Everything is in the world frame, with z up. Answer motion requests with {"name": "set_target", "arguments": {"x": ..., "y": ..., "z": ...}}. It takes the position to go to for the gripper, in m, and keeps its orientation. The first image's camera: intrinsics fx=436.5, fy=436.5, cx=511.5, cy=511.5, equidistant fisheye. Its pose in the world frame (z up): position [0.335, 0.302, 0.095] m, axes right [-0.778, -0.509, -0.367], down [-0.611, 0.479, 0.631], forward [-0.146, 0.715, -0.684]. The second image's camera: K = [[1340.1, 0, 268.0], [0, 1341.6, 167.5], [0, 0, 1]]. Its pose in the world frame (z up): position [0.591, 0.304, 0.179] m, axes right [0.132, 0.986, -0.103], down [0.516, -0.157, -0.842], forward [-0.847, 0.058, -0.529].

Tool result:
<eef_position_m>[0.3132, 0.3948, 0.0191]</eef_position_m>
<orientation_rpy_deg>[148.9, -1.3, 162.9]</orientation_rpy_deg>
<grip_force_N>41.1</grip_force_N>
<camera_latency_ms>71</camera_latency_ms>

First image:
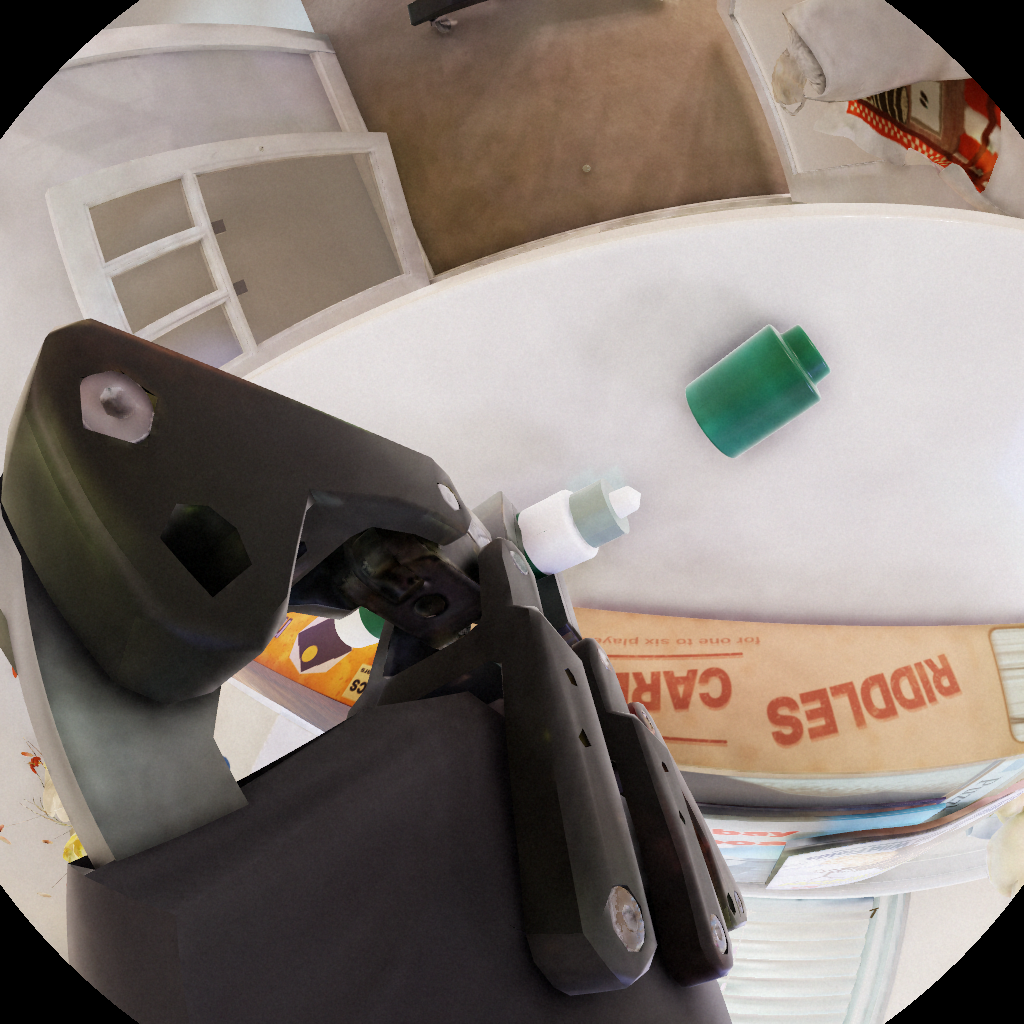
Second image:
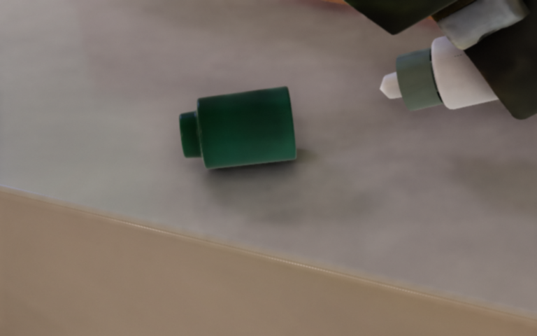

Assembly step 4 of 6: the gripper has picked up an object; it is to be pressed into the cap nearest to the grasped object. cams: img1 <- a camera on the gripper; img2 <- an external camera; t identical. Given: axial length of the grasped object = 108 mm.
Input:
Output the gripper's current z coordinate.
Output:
0.0191
